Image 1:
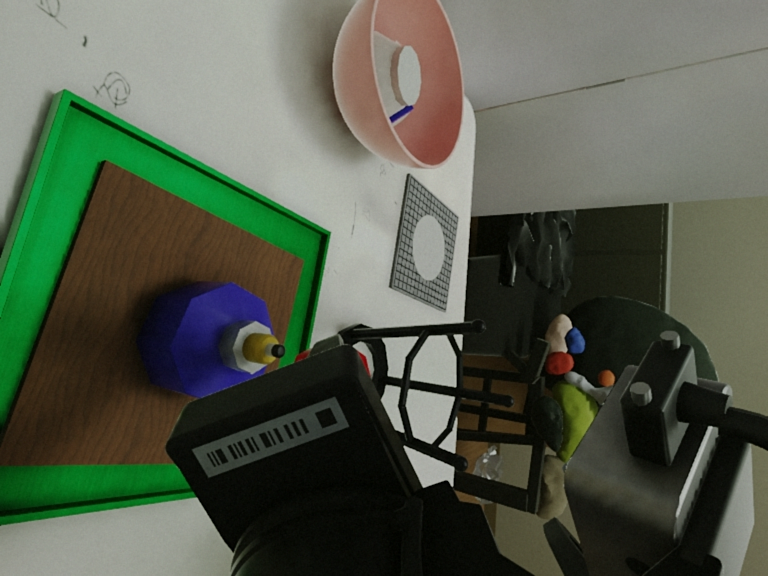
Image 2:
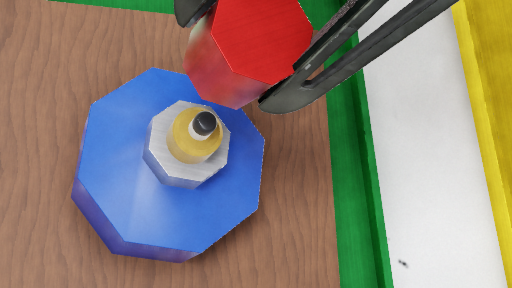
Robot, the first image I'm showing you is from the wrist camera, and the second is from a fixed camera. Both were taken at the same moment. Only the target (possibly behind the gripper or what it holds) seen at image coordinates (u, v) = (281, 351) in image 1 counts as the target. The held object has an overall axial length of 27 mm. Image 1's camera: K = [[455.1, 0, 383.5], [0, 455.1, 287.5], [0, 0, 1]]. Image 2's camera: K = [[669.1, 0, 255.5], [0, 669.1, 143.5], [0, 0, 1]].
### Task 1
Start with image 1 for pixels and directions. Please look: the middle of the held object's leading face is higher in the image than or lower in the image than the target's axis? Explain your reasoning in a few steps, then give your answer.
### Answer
Leading end at (308, 375), target at (281, 351)
Gap along the axis ≈ 22.2 mm
Pushed straight on, it lands at (276, 369)
Its miss has a component of 18.8 px toward the bottom of the picture
Scale that way ≈ 2.02 px/mm
Offset = 18.8 / 2.02 = 9.3 mm
Answer: lower
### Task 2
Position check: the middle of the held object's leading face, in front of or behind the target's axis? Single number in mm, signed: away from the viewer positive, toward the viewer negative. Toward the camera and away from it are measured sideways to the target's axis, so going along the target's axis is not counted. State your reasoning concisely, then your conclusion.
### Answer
Image 1: leading end at (308, 375), target at (281, 351)
Image 2: leading end at (228, 62), target at (206, 120)
Let g be the gap along the axis, d the offset away from image 1's camera, and s the offset downward in image 1
s ≈ 9.3 mm
In image 1 it looks 14.4 mm out along the axis: 0.69 g + 0.72 d - 0.02 s = 14.4
In image 2 it looks 15.7 mm out along the axis: 0.39 g - 0.61 d + 0.69 s = 15.7
Solving: g = 22.2 mm, d = -1.0 mm
Answer: -1.0
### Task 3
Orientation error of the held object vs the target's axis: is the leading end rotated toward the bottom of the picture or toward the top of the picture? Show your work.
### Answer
Leading end at (308, 375)
10 mm back along its center line: (324, 375)
If it were straight, that would be at (324, 378)
The difference has a component of 2.4 px toward the top of the picture
At about 2.21 px/mm, that's 2.4 / 2.21 = 1.1 mm
Its back end leans asin(1.1 / 10) = 6° that way, so its leading end points toward the bottom of the picture
Answer: down
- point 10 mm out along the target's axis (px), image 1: (295, 353)
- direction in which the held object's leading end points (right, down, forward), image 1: [-0.83, 0.08, 0.55]
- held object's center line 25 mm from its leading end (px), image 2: (260, 33)
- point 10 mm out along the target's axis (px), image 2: (215, 110)
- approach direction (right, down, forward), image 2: [-0.32, 0.27, 0.91]
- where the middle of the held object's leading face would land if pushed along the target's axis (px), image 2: (207, 91)
